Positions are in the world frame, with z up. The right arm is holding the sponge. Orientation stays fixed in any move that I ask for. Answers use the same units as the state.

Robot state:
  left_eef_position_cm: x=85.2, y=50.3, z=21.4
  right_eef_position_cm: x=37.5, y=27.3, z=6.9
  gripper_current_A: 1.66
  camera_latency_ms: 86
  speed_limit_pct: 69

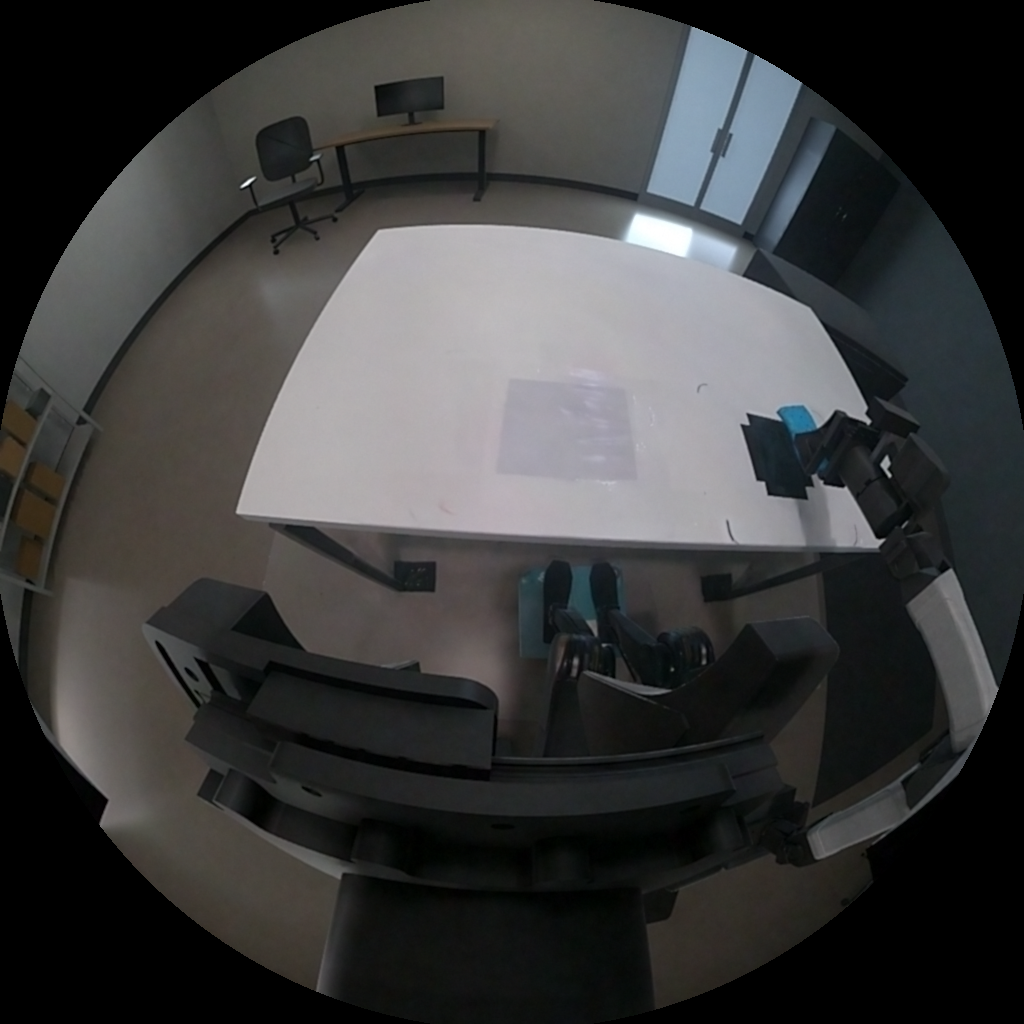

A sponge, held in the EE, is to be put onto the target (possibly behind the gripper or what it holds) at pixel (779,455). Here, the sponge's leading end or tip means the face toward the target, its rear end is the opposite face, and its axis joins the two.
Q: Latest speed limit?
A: 69%
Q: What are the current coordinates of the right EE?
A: x=37.5, y=27.3, z=6.9
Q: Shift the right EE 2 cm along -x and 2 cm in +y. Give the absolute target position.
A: x=35.5, y=29.3, z=6.9
